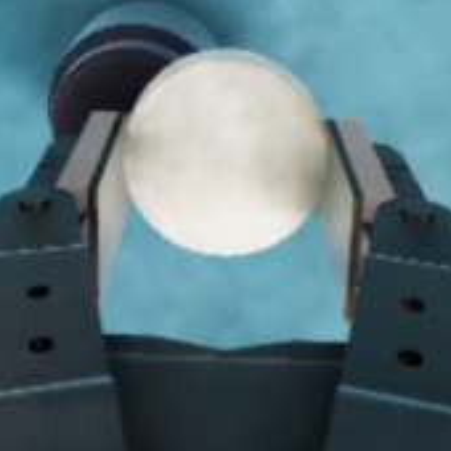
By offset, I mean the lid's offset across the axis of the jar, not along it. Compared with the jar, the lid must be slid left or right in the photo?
Left
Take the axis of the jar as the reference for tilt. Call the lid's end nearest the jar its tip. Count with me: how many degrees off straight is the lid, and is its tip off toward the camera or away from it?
4.6 degrees, away from the camera.
